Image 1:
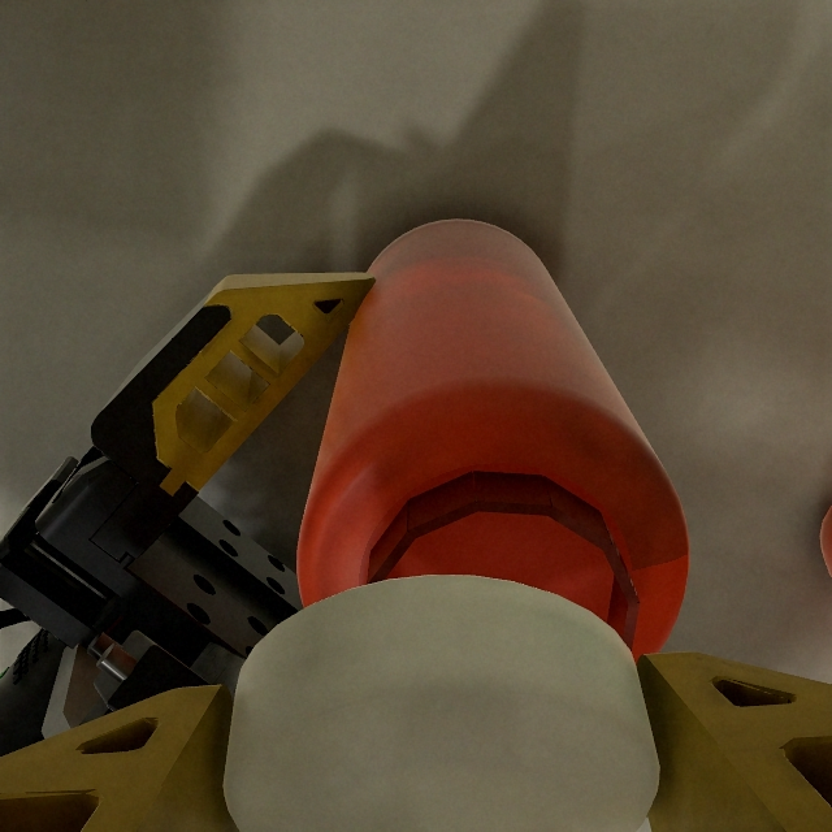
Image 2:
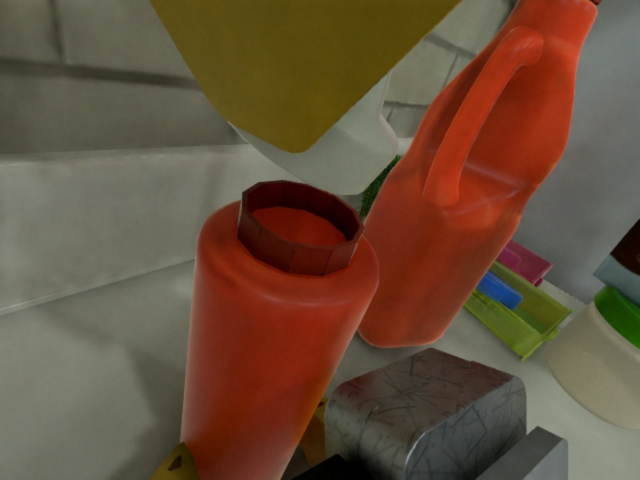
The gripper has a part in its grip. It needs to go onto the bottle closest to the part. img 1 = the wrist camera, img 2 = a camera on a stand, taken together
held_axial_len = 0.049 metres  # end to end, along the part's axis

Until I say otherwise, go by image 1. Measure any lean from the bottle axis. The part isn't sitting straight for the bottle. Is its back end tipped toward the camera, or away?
Away

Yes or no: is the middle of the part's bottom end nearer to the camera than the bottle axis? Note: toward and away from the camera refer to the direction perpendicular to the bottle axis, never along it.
yes
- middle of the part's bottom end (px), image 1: (437, 695)
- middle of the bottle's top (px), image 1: (499, 624)
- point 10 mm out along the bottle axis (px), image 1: (506, 672)
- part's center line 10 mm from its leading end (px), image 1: (441, 788)
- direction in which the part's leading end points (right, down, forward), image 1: [-0.02, -0.66, 0.75]
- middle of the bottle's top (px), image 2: (304, 210)
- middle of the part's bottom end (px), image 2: (293, 131)
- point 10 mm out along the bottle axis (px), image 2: (313, 177)
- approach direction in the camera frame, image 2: [-0.27, 0.80, 0.54]
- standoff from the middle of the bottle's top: 22 mm
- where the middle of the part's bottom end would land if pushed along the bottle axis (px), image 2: (274, 214)
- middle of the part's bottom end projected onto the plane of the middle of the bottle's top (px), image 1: (435, 585)

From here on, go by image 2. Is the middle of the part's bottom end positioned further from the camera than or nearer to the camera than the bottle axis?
nearer
